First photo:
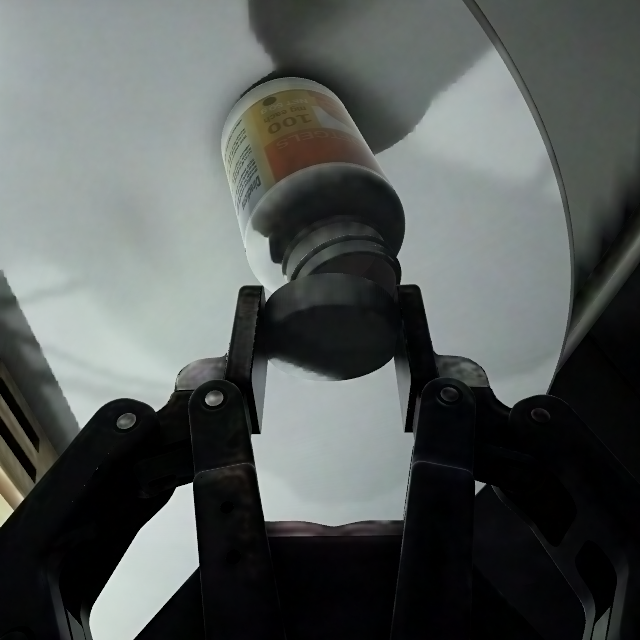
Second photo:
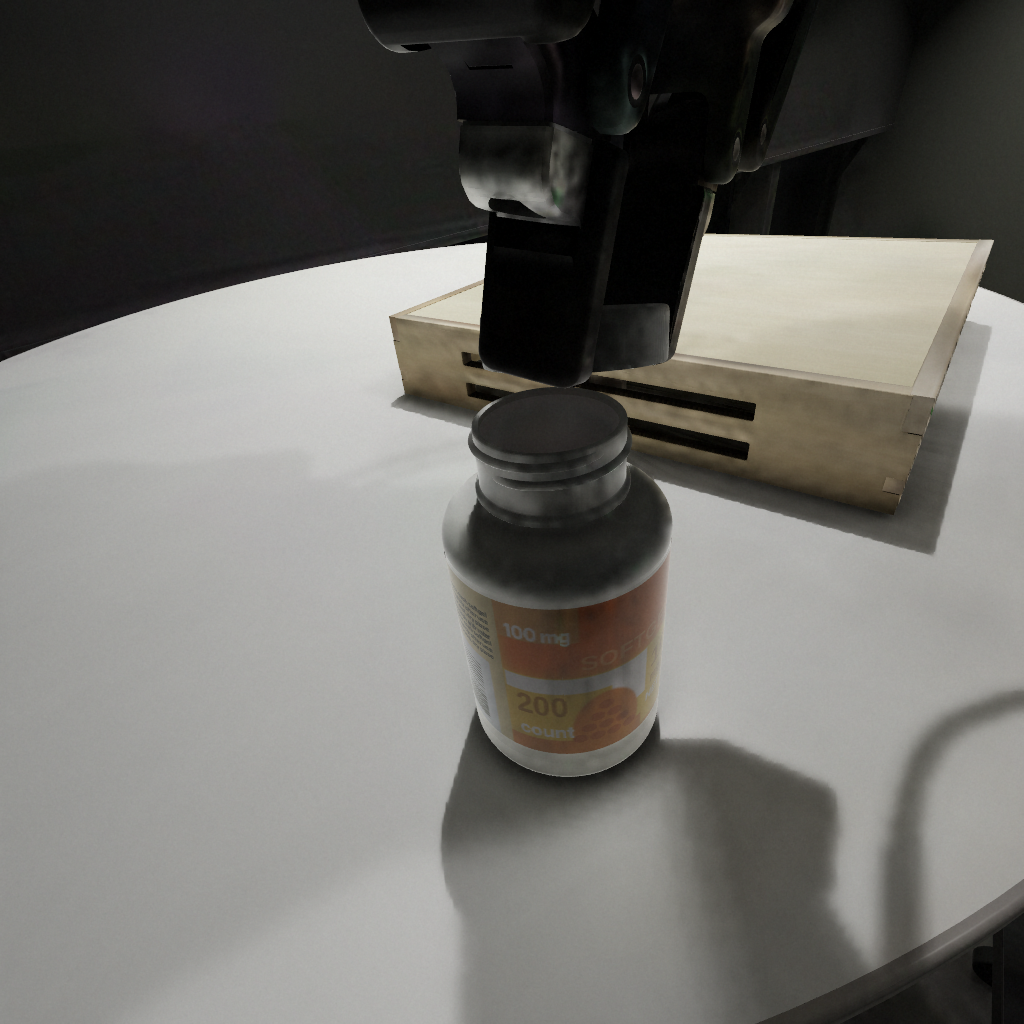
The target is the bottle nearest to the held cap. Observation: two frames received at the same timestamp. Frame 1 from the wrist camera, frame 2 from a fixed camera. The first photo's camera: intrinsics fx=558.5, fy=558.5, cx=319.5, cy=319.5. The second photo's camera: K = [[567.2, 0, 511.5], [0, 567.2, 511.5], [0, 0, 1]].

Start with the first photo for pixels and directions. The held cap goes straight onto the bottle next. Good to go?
Not yet. Tilt the held cap's tail end 14.2 degrees right and 3.0 degrees toward the camera, pivoting on its leading end. Move the held cap 0.82 cm right and 0.41 cm away from the camera. Then slide it straight on.
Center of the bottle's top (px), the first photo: (349, 293)
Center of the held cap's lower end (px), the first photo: (329, 316)
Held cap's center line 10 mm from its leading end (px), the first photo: (330, 344)
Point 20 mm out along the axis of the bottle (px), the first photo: (367, 339)
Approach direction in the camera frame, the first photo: [-0.24, -0.71, 0.66]
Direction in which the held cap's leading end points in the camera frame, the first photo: [-0.02, -0.80, 0.60]
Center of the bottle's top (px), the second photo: (548, 417)
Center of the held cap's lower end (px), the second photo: (573, 361)
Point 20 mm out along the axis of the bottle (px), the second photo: (542, 327)
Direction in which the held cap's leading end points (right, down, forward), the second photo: [0.06, 0.93, 0.35]
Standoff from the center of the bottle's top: 0.98 cm
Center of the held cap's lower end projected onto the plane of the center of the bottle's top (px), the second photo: (575, 402)
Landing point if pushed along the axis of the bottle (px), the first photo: (321, 294)

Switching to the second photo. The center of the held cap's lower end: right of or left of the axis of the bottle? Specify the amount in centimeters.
Right, 0.62 cm

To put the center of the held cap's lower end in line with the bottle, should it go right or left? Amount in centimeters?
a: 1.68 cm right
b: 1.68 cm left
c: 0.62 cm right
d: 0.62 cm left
d

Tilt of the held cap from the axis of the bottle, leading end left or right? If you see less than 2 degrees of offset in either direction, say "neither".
neither
